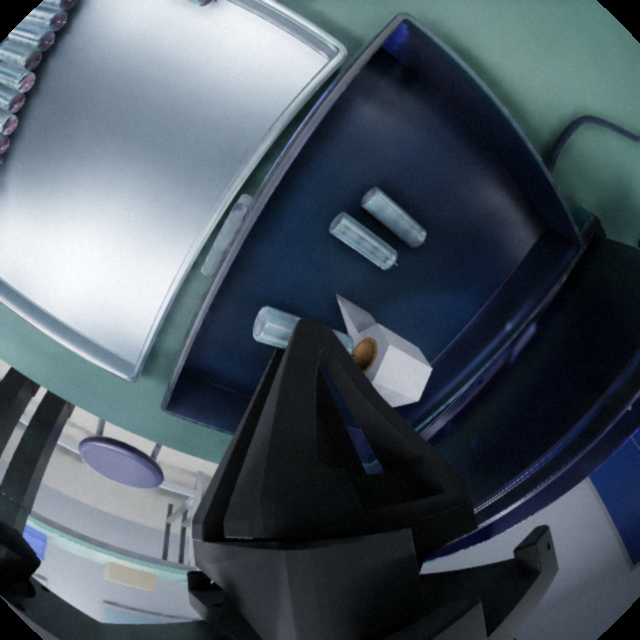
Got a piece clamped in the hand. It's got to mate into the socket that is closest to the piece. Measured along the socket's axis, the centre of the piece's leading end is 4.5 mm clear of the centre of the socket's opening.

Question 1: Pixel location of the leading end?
[352, 352]

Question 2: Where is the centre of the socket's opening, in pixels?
[362, 356]

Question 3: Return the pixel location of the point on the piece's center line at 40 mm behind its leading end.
[270, 326]

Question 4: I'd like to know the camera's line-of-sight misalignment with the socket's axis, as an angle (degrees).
55°

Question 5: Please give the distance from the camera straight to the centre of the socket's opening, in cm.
13.0 cm

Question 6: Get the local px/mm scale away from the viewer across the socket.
1.3

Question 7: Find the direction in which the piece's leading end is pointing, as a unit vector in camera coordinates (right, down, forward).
[0.82, 0.30, 0.48]

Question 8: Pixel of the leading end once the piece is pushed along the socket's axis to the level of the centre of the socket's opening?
[360, 356]

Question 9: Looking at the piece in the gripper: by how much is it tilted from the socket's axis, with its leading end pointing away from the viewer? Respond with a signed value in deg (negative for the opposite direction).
4

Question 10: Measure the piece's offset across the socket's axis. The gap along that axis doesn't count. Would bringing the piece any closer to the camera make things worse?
No

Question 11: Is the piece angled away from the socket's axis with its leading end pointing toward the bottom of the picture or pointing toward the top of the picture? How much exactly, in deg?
up, 7°

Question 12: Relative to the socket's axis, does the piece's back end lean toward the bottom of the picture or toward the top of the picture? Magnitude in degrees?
down, 7°
